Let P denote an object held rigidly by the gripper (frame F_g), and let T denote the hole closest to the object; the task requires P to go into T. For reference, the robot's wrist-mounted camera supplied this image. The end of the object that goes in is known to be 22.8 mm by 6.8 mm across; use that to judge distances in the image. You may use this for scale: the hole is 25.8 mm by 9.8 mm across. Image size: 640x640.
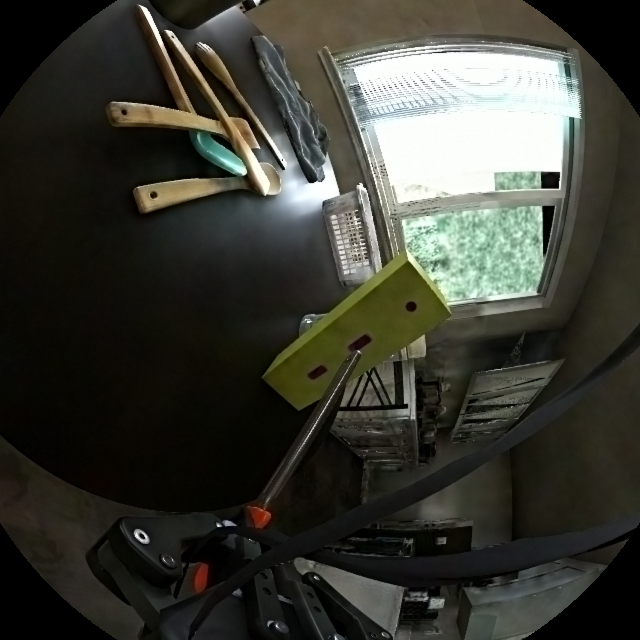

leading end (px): (355, 353)
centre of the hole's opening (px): (359, 343)
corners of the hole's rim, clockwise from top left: (347, 346), (366, 333), (372, 340), (353, 353)
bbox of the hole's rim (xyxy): [347, 333, 372, 353]
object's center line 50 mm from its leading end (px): (335, 386)
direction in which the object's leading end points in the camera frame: [0.43, -0.48, 0.76]
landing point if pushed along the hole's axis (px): (356, 348)
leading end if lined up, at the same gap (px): (358, 348)
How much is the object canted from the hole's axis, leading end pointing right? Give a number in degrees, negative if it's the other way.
+9
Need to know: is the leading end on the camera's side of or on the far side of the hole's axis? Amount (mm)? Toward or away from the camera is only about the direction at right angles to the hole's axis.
far side, 7.0 mm
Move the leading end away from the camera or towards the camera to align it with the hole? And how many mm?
towards, 7.0 mm
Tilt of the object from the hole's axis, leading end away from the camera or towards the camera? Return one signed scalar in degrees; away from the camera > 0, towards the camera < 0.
-6
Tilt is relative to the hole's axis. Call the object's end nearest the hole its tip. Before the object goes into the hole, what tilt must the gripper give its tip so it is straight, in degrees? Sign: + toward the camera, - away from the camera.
-6°
